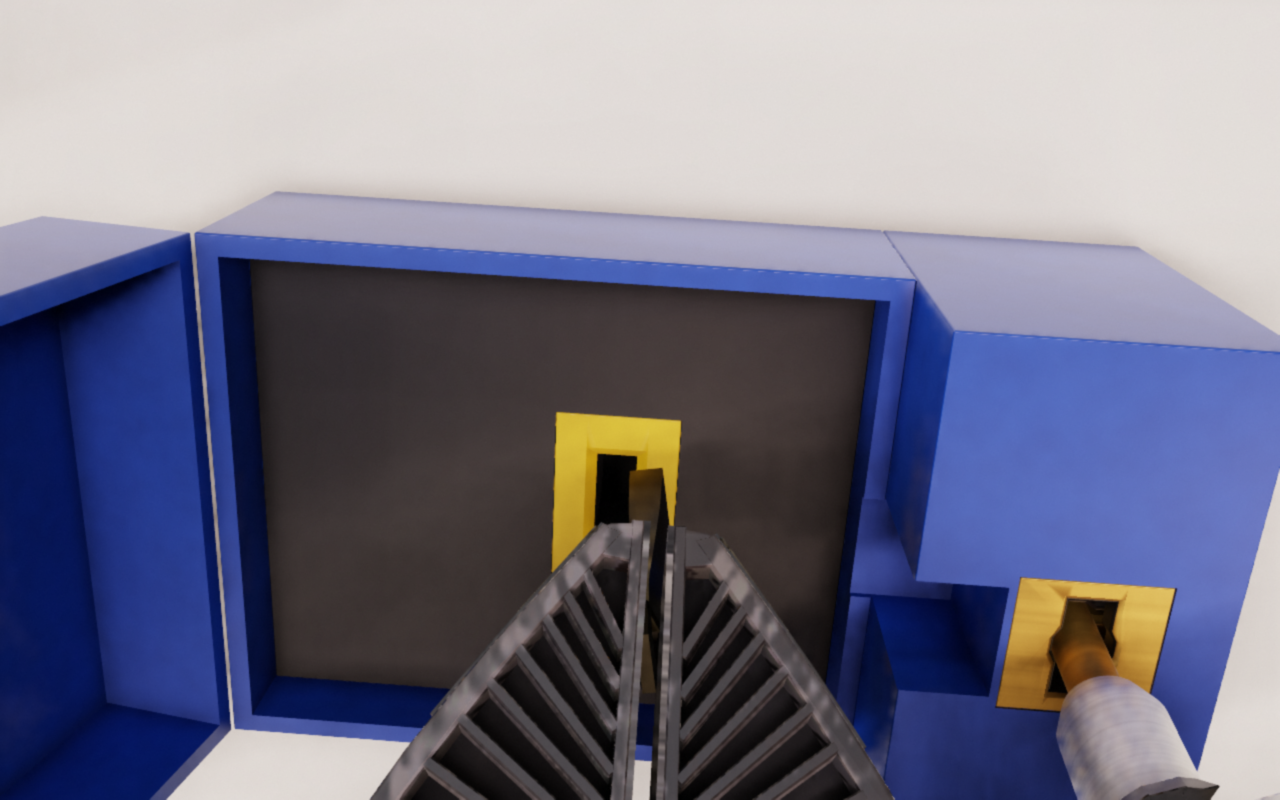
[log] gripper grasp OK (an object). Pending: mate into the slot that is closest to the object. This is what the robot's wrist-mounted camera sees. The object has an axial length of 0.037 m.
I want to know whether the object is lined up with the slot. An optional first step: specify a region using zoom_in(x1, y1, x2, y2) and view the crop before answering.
zoom_in(480, 310, 850, 680)
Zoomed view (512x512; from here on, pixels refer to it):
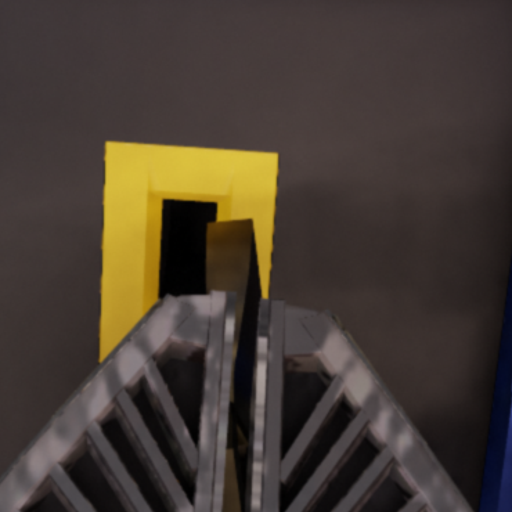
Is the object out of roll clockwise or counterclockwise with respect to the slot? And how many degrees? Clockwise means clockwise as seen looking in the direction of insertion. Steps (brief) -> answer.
Across its leading end, its midline runs from (214, 276) to (259, 271)
Matched to the slot, that would run from (213, 272) to (259, 275)
So it's rolled about 10° counterclockwise
So: counterclockwise, 10 degrees
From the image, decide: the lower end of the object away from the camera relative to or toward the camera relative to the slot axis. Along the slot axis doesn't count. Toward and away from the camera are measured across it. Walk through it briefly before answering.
Leading end at (236, 274), slot at (186, 261)
Gap along the axis ≈ 12.7 mm
Pushed straight in, it lands at (241, 221)
Its miss has a component of 47.4 px toward the camera
Scale that way ≈ 8.7 px/mm
Offset = 47.4 / 8.7 = 5.4 mm
So: toward
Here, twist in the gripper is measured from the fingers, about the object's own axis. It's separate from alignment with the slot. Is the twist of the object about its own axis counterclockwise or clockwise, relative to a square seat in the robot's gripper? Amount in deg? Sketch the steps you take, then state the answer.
Across its leading end, its midline runs from (214, 276) to (259, 271)
Square in the fingers, that would run from (213, 272) to (259, 275)
So it's rolled about 10° counterclockwise
So: counterclockwise, 10 degrees
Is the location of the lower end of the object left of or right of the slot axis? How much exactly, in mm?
right, 5.2 mm
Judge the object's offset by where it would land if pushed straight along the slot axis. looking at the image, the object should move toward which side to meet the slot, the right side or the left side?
the left side
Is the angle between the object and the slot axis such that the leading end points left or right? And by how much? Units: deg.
left, 1 degree
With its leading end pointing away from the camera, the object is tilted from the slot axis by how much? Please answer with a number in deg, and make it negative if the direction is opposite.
0
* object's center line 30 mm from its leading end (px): (230, 438)
